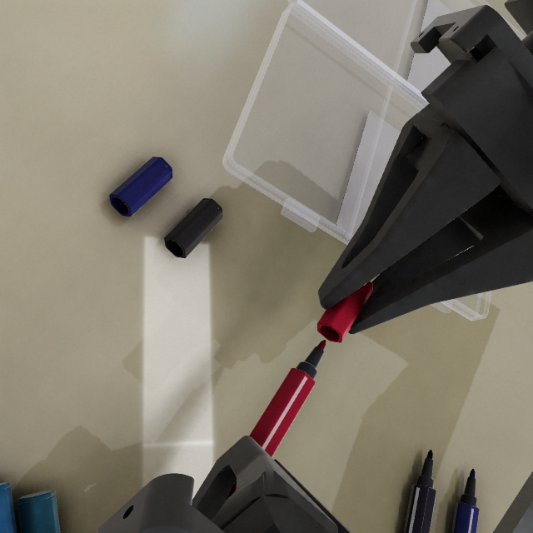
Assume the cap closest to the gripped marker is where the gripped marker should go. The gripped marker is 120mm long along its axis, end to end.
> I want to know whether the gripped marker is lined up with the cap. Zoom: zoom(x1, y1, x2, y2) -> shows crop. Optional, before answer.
zoom(260, 310, 370, 420)
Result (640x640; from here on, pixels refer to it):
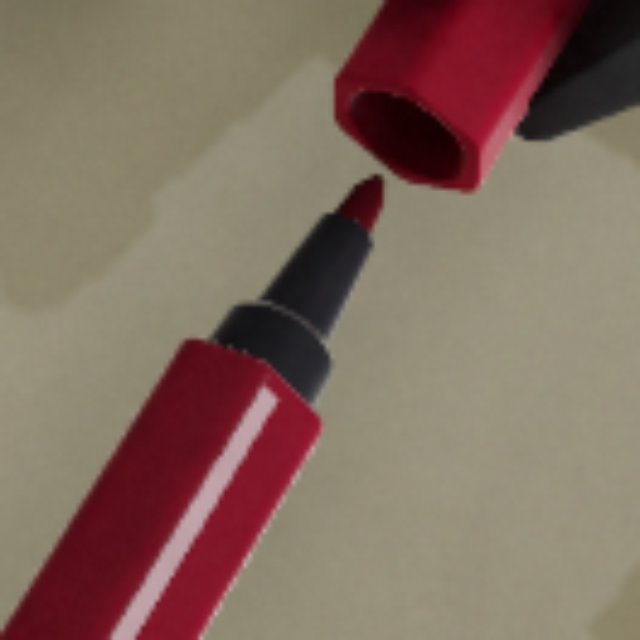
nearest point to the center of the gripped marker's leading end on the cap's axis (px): [386, 164]
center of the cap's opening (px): [405, 135]
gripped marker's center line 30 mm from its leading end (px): [148, 559]
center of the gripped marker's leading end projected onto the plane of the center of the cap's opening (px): [399, 146]
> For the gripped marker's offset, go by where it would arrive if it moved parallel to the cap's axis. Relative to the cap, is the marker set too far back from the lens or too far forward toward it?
Too far back from the lens, 1.7 mm.
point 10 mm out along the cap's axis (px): [328, 257]
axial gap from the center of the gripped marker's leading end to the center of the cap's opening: 2.4 mm
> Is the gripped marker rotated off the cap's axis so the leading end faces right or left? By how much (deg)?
left, 1°
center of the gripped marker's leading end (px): [381, 175]
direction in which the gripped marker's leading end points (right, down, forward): [0.51, -0.69, 0.51]
